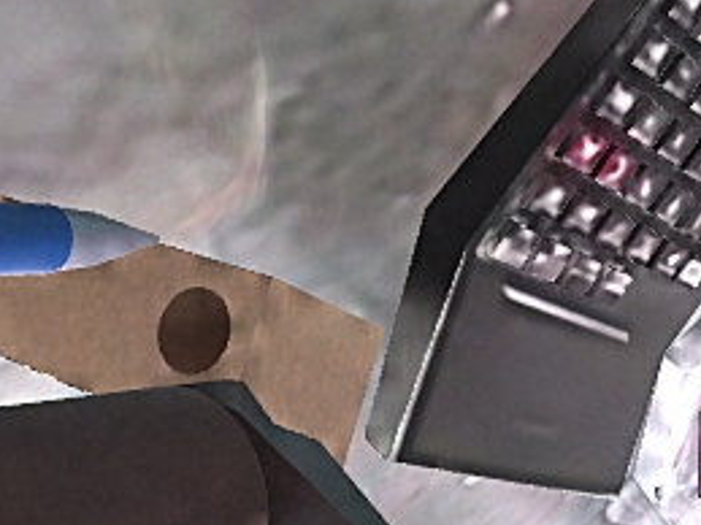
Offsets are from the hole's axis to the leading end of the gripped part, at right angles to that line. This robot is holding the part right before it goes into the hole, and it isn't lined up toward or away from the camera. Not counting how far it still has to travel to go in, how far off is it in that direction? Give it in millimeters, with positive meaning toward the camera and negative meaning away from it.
+4.1 mm
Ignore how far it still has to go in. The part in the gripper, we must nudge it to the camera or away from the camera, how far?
Away from the camera, 4.1 mm.
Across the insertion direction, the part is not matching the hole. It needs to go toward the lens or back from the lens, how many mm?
Back from the lens, 4.1 mm.
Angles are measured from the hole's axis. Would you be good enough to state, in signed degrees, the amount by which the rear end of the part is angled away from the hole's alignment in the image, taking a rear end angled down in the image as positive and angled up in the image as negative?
+14.6°
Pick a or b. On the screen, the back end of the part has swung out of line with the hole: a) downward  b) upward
a
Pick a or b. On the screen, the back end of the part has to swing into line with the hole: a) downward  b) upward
b
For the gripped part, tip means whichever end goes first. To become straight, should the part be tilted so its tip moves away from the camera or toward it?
It should be tilted so its tip moves toward the camera.
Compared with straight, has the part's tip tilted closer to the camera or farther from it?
Farther from the camera.
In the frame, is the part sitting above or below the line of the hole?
Above
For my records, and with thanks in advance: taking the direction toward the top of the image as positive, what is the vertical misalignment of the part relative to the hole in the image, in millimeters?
+9.6 mm
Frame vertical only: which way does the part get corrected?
Toward the bottom
